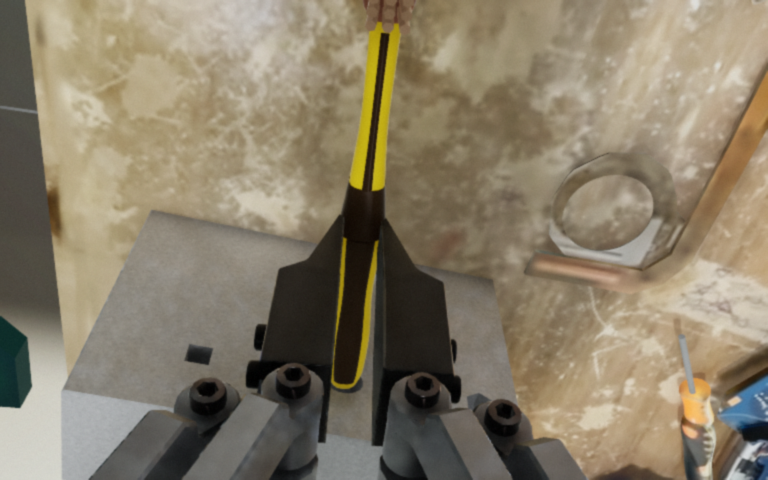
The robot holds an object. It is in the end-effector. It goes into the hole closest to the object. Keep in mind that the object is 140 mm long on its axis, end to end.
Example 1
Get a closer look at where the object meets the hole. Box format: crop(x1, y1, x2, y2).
crop(270, 280, 430, 440)
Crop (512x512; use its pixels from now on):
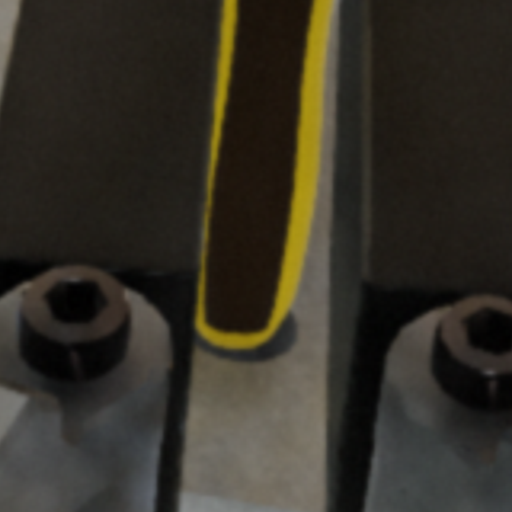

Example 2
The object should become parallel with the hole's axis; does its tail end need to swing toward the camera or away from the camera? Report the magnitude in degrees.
Away, 9°

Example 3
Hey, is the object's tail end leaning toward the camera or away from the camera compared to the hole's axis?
Toward

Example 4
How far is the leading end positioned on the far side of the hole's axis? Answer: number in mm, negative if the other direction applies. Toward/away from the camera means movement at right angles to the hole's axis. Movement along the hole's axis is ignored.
-3

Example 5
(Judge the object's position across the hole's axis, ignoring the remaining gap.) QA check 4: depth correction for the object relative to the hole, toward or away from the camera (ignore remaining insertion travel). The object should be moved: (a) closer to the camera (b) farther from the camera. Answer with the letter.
b

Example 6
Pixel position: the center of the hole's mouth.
(236, 321)

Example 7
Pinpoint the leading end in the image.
(233, 337)

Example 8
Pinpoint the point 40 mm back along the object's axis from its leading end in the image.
(266, 55)

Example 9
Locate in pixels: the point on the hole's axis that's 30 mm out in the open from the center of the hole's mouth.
(308, 93)

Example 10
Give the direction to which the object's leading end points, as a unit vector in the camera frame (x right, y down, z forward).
[-0.11, 0.73, 0.68]

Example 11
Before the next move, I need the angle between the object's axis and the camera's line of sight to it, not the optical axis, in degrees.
36°

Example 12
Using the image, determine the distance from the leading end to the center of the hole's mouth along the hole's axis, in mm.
1 mm

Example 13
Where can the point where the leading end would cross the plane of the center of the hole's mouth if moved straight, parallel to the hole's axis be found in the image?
(230, 346)
